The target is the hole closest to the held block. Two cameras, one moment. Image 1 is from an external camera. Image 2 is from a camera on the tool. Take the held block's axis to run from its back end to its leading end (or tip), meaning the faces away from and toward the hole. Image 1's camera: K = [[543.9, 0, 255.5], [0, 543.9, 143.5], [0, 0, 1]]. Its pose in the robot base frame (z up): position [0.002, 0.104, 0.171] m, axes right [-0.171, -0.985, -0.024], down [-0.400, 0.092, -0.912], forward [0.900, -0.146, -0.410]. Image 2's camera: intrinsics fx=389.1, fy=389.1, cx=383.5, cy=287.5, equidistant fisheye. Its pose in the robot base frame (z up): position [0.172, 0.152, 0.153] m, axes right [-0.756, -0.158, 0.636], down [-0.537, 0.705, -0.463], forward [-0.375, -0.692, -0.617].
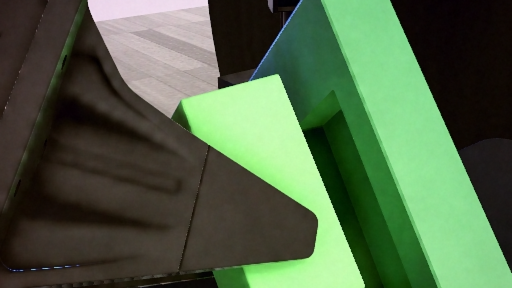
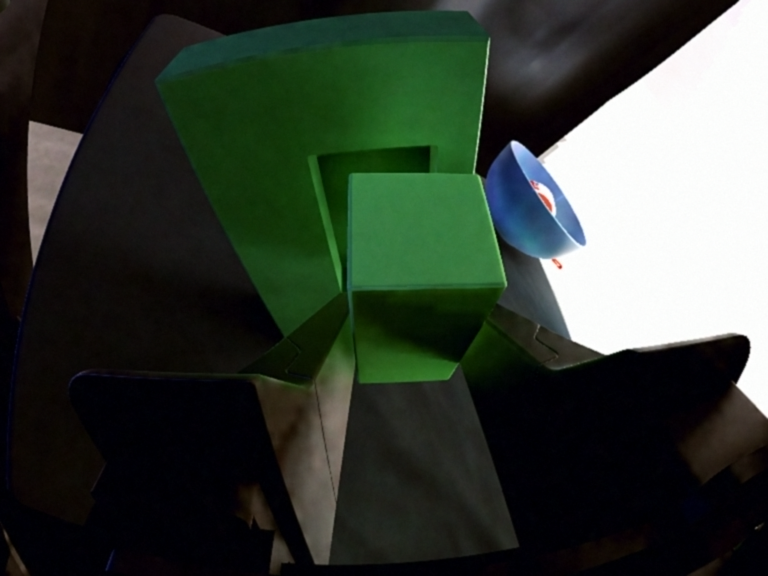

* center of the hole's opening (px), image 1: [347, 210]
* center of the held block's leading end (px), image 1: [300, 187]
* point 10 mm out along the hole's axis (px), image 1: [318, 219]
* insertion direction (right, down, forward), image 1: [0.90, -0.20, 0.39]
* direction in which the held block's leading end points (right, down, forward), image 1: [0.88, -0.28, 0.39]
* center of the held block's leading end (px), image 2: [405, 250]
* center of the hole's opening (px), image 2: [380, 233]
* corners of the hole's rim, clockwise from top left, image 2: [306, 155], [438, 144], [429, 286], [341, 293]
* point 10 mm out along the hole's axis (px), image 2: [381, 257]
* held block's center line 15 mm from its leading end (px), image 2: [409, 299]
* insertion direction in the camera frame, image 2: [-0.06, -0.83, 0.56]
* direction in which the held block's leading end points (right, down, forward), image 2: [-0.04, -0.87, 0.49]
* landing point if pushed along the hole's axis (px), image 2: [400, 211]
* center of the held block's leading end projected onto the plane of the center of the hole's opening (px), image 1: [346, 175]
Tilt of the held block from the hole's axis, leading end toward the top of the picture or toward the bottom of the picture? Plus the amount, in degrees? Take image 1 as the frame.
up, 5 degrees
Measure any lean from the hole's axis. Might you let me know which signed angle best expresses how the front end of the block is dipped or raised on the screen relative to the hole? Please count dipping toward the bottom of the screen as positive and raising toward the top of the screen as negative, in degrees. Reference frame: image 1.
-5°
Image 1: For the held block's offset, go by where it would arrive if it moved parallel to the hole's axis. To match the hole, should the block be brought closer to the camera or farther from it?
Farther
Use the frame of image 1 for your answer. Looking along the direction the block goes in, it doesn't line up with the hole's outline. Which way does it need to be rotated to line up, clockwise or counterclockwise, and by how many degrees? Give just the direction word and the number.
counterclockwise 5
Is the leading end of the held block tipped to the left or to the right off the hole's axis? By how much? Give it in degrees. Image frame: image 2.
right, 1 degree
